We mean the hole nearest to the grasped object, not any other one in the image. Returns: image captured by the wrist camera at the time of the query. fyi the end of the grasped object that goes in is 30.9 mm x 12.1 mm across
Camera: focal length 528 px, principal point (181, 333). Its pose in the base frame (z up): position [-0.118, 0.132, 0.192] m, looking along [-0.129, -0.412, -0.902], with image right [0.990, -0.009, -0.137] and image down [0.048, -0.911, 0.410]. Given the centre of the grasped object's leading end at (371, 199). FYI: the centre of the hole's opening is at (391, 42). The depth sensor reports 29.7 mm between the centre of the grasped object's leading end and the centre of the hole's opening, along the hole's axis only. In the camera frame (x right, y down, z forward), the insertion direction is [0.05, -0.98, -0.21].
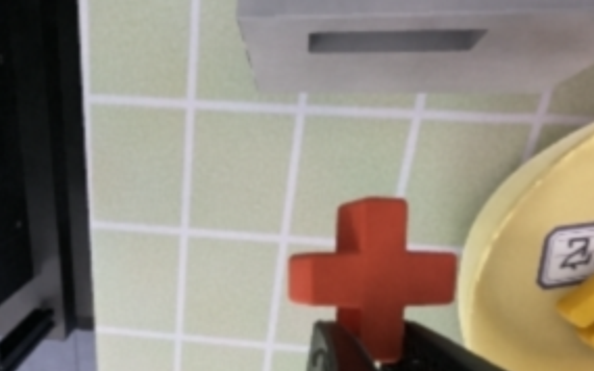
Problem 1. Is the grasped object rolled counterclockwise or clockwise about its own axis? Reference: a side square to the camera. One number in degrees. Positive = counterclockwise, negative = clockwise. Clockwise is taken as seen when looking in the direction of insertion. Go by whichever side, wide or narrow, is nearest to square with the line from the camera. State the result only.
-28.9

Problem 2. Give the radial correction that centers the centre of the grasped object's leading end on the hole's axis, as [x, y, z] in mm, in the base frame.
[0.1, 0.1, 0.5]

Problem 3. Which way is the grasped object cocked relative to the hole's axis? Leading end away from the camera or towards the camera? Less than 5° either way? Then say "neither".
neither

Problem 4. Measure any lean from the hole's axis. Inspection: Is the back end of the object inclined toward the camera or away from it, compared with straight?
The back end is inclined 3.6° toward the camera.

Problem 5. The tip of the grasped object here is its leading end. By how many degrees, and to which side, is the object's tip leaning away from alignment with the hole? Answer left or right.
5.2 degrees, left

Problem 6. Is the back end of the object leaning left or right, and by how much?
Right, 5.2°

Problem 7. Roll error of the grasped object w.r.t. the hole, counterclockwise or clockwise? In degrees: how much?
clockwise, 21.6°

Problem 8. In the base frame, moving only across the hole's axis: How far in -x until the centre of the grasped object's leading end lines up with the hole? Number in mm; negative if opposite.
0
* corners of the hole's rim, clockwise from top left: (308, 32), (491, 28), (468, 51), (307, 53)
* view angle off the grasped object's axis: 83.4°
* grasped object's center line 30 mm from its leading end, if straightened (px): (354, 341)
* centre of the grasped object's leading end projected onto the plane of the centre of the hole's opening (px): (390, 43)
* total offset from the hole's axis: 1 mm
